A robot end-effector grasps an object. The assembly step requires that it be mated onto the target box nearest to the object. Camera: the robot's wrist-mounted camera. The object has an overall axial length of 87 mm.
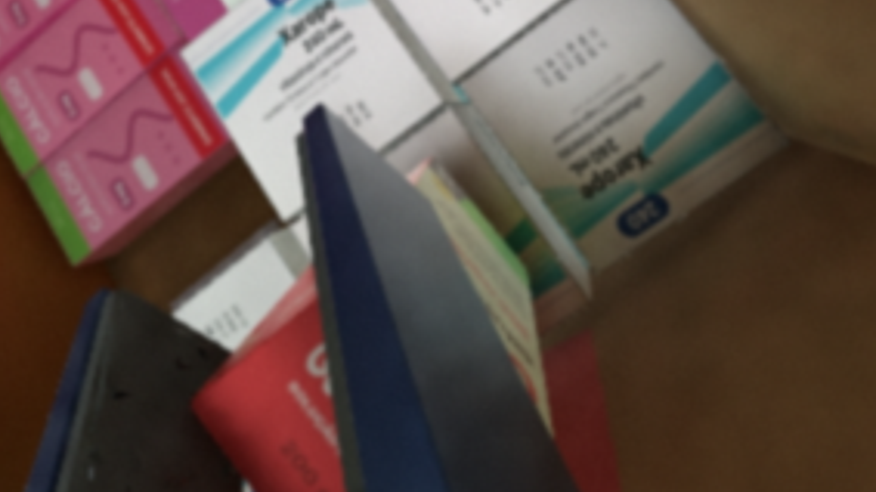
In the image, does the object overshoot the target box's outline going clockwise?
No.
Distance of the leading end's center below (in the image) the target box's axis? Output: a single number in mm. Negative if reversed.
-5.3
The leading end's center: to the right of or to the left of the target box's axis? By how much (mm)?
2.0 mm right
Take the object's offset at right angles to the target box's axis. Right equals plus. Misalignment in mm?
2.0 mm
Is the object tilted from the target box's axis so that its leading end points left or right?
Left
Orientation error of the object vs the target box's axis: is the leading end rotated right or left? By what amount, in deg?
7 degrees left
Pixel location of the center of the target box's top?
(430, 262)
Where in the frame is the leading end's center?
(432, 249)
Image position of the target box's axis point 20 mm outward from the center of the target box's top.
(413, 282)
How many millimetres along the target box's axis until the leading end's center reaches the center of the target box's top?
Unclear at this size: roughly 1 to 20 mm. A closer look would help.
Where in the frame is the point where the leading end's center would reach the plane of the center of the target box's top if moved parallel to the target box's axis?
(437, 243)
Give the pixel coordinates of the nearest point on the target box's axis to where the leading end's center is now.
(425, 268)
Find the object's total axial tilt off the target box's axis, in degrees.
8
